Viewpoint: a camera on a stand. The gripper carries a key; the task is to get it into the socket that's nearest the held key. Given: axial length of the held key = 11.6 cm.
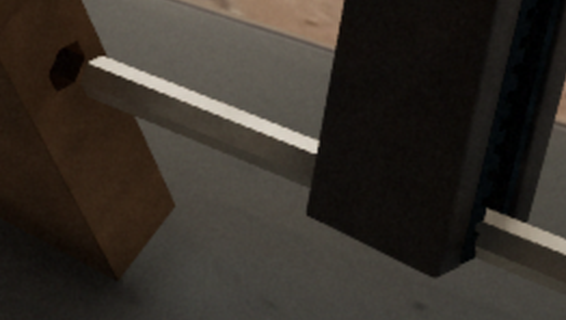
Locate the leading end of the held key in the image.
(95, 76)
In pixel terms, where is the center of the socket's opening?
(67, 66)
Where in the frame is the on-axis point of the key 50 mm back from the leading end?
(336, 175)
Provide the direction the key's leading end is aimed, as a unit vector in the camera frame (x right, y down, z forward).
[-0.76, -0.32, 0.57]
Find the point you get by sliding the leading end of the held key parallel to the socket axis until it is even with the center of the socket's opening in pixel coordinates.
(69, 64)
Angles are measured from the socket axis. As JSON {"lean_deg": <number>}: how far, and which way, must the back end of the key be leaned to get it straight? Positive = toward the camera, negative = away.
{"lean_deg": -5}
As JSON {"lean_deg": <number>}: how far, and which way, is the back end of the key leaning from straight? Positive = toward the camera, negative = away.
{"lean_deg": 5}
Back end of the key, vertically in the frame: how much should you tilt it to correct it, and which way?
2°, down
